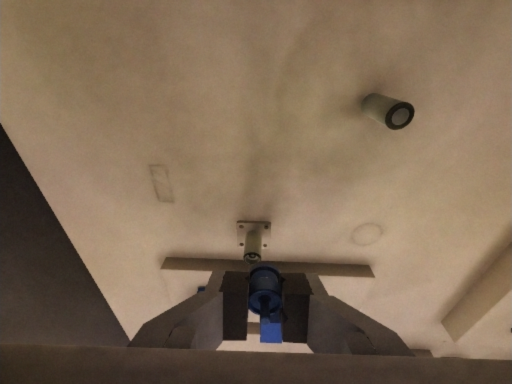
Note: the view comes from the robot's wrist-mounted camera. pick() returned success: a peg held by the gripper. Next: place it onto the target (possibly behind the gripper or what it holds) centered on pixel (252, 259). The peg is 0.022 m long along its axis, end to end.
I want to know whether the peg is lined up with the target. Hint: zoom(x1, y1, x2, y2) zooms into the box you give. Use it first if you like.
zoom(180, 210, 320, 350)
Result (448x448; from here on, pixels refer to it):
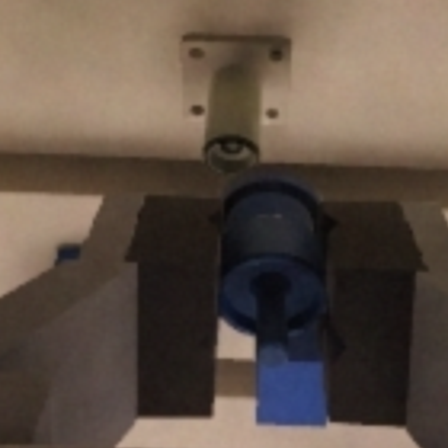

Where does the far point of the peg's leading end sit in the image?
(267, 247)

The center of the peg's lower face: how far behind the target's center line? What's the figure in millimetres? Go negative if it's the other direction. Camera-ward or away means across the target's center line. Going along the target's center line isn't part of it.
1.3

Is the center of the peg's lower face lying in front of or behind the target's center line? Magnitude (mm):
behind, 1.3 mm

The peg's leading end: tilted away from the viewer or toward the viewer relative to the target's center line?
away

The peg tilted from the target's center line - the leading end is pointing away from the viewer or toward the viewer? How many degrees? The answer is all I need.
away, 11°

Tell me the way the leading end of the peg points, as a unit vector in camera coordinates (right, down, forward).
[0.02, -0.36, 0.93]

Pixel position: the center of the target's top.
(231, 158)

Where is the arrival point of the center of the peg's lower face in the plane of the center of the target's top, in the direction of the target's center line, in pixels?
(268, 166)

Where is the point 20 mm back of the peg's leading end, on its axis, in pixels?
(272, 338)

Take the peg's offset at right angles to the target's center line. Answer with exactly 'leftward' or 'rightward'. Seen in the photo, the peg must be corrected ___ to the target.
leftward

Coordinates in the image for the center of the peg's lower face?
(268, 205)

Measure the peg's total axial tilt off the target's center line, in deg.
11°
